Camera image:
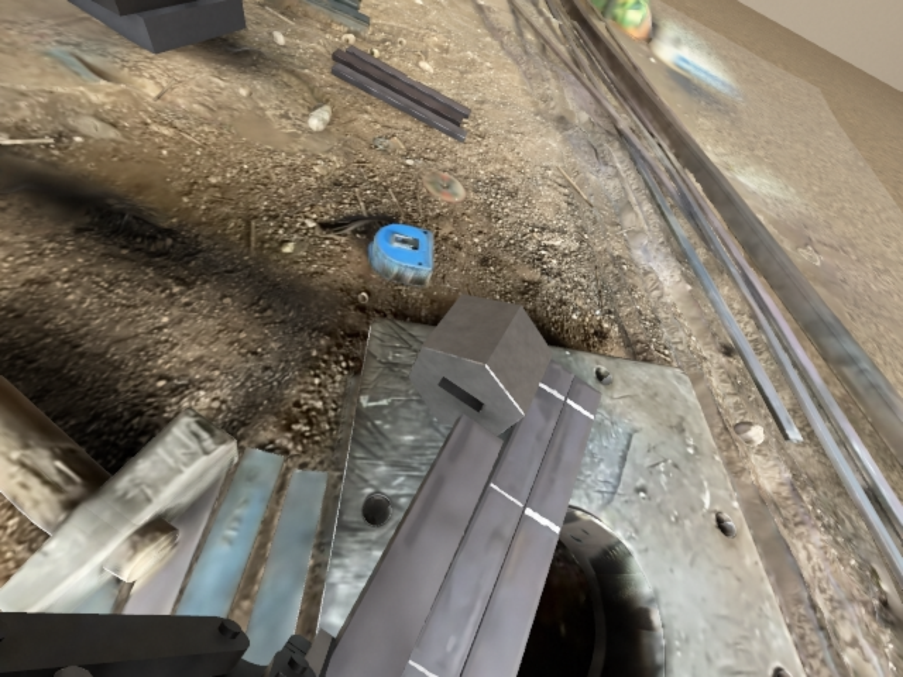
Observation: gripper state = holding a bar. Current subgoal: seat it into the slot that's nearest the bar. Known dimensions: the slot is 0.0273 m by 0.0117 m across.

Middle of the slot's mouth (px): [461, 394]
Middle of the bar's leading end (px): [480, 429]
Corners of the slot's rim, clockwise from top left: [442, 376], [486, 405], [479, 413], [437, 385]
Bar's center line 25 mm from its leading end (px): [458, 473]
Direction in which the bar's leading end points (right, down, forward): [0.45, -0.67, 0.59]
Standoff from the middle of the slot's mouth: 11.7 mm
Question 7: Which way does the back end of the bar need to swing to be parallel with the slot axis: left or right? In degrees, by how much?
1.3° left
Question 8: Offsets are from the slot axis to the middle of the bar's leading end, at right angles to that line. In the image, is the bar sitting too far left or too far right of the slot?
Right
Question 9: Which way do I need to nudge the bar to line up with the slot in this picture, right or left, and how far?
Left, 17.1 mm
